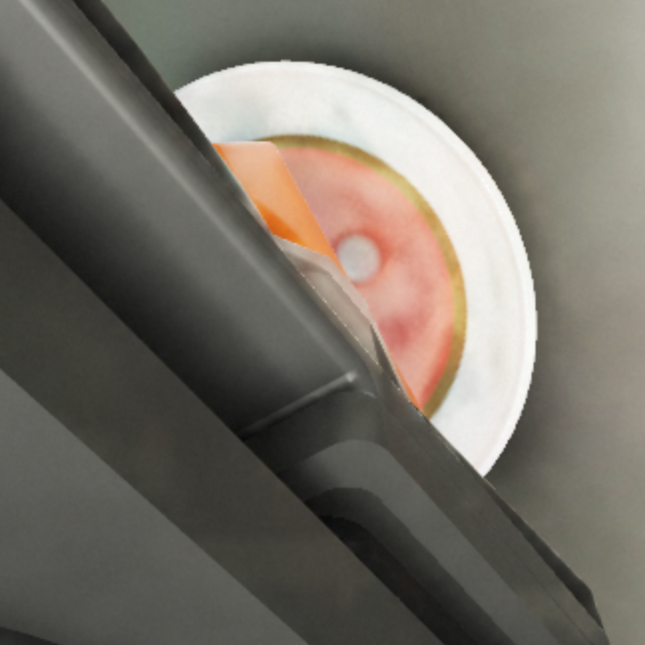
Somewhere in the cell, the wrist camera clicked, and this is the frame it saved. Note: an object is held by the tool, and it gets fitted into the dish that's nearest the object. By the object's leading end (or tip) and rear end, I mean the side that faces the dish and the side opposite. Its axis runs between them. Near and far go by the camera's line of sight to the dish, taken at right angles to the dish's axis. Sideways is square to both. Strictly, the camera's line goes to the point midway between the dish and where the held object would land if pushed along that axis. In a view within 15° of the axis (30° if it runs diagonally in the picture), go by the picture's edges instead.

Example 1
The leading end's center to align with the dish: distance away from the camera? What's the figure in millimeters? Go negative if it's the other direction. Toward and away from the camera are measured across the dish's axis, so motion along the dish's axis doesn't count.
0
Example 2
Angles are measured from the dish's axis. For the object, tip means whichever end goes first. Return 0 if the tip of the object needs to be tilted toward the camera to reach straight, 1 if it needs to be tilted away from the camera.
0
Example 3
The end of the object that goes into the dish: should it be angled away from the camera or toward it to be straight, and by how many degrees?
Toward the camera, 6°
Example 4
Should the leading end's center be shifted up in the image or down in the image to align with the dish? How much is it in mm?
Up, 3 mm
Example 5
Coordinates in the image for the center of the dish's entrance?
[283, 314]
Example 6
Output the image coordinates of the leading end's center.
[287, 334]
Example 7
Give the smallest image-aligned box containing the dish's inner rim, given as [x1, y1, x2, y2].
[77, 75, 520, 543]
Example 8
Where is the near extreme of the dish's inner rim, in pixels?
[487, 196]
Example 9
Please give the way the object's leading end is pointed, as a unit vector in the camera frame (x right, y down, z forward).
[0.23, -0.07, 0.97]
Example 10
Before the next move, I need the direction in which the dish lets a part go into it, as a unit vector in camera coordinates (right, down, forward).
[0.32, -0.11, 0.94]
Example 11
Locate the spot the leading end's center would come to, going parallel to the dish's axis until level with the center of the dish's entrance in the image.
[293, 330]
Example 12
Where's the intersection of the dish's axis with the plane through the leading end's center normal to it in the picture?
[277, 317]
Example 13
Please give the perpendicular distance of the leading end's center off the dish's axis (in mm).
3 mm
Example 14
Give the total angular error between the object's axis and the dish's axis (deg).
6°
